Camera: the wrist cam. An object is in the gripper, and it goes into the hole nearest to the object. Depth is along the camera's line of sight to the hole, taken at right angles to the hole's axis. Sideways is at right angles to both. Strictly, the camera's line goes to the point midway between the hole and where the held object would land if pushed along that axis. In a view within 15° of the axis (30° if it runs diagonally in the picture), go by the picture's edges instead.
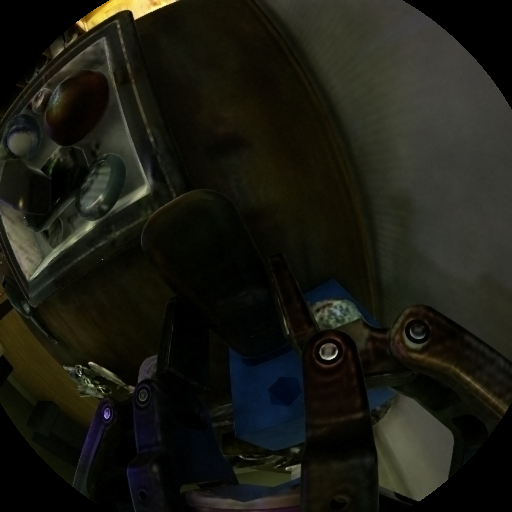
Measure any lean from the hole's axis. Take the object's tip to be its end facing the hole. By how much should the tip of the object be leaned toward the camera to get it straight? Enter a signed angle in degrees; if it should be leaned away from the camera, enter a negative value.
12°
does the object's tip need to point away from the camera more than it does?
no
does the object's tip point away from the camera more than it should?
yes
